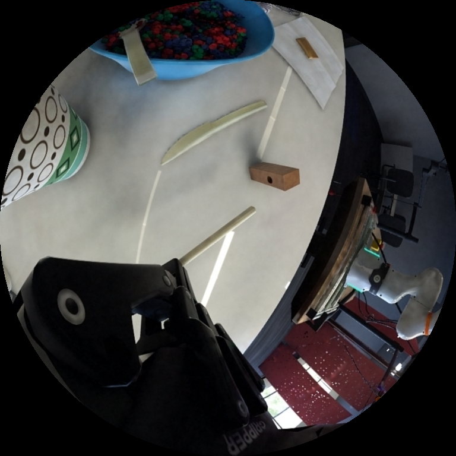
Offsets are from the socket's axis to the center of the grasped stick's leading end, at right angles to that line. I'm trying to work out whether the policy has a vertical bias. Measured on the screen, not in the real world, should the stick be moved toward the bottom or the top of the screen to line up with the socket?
Top
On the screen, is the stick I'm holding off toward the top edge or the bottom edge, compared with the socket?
bottom
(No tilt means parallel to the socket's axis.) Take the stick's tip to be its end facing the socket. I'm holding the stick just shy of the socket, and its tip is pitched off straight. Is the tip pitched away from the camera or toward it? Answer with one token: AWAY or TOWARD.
AWAY
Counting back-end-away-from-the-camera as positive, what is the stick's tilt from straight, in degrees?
-4.4 degrees
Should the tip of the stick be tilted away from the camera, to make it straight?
No
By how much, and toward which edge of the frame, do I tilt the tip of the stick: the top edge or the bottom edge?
8.2° toward the bottom edge
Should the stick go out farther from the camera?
Yes
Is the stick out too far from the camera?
No
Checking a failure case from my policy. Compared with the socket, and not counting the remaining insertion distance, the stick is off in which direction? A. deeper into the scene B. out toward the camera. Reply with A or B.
B
